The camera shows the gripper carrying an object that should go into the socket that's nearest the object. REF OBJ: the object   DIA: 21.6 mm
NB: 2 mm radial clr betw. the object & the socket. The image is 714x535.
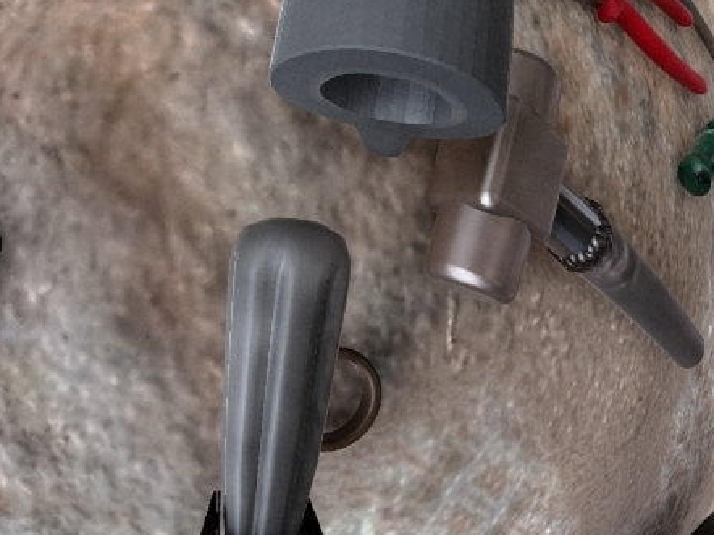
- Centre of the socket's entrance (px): (386, 101)
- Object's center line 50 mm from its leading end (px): (267, 476)
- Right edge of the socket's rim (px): (452, 117)
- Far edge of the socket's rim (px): (379, 119)
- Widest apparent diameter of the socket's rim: 137 px
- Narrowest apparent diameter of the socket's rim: 44 px
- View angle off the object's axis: 84°
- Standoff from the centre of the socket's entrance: 28 mm
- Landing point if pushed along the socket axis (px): (318, 78)
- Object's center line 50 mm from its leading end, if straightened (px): (255, 470)
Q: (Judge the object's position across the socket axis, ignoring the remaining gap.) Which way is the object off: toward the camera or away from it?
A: Toward the camera, 6 mm.
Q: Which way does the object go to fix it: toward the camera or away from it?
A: Away from the camera, 6 mm.
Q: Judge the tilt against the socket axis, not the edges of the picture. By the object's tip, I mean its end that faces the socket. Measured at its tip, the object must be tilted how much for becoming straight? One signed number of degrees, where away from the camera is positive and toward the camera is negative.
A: -2°
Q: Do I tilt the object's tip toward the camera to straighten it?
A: Yes.
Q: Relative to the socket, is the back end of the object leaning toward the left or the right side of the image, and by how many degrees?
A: Toward the right side, 3 degrees
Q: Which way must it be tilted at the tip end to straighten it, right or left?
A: right
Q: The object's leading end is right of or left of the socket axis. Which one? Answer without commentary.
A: Left
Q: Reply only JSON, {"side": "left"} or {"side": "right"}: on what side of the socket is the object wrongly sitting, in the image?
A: {"side": "left"}
